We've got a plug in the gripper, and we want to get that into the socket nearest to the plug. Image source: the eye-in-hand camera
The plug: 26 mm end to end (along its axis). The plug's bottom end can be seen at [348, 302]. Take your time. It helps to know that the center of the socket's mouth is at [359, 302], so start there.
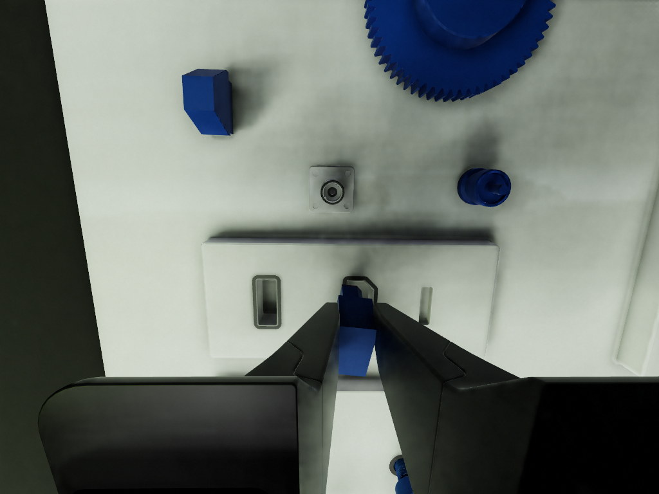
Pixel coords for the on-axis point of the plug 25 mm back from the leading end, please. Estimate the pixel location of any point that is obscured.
[353, 349]
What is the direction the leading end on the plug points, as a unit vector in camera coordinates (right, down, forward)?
[-0.01, -0.47, 0.88]
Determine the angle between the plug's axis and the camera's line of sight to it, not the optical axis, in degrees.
38°
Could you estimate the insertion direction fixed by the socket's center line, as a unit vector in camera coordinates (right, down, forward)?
[-0.02, -0.23, 0.97]
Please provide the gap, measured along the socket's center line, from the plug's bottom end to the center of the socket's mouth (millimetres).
3 mm
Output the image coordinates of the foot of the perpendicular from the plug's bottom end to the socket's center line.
[359, 305]
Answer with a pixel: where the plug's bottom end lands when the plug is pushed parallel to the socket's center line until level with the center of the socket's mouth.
[348, 300]
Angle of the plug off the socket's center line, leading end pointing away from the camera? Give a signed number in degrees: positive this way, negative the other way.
-14
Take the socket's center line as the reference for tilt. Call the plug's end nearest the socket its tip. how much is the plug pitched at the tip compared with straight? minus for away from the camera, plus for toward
+14°
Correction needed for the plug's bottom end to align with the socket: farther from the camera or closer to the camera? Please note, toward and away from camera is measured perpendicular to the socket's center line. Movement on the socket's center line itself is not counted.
farther
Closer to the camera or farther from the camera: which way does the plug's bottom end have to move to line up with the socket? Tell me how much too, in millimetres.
farther, 2 mm
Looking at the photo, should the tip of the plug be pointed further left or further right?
It should be pointed further left.
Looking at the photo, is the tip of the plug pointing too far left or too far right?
It's pointing too far right.
